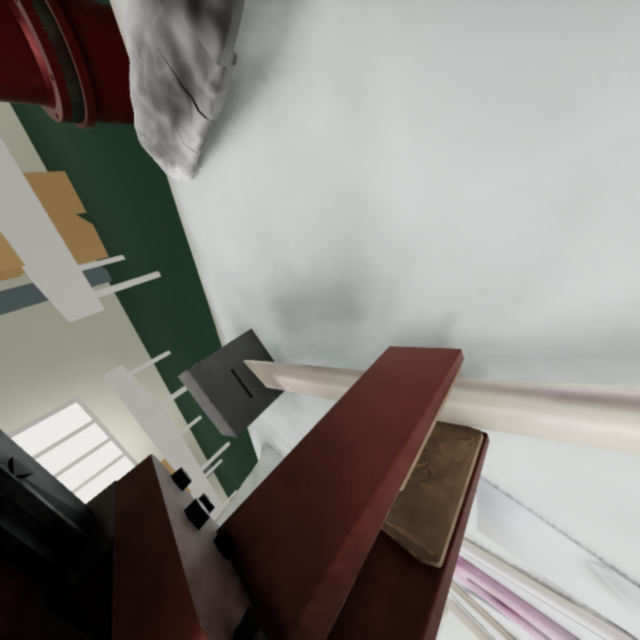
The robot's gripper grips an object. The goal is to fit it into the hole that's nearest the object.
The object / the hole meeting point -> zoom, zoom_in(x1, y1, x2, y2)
zoom_in(210, 310, 340, 440)
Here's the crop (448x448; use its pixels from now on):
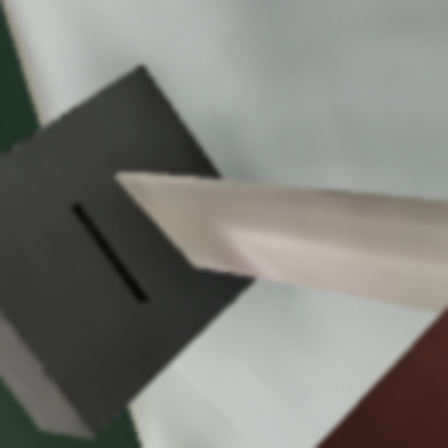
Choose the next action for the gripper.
Swing the object's tail end 13° toward the top of the picture and 4° toward the viewer, pivoting on its leading end. Turn it 10° clockwise, as seen from its tail end. Move the object 3.9 mm toward the bottom of the picture and 3.4 mm toward the viewer. Then slide it straight in.
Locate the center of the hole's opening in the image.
(110, 255)
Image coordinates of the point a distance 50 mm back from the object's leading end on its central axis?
(325, 241)
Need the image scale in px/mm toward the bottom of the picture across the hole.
4.9
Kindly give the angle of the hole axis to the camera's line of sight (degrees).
21°
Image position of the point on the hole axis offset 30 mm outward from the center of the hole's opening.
(171, 237)
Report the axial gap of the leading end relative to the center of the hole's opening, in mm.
18.0 mm
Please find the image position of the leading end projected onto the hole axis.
(145, 245)
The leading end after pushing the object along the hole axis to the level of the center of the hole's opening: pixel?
(121, 232)
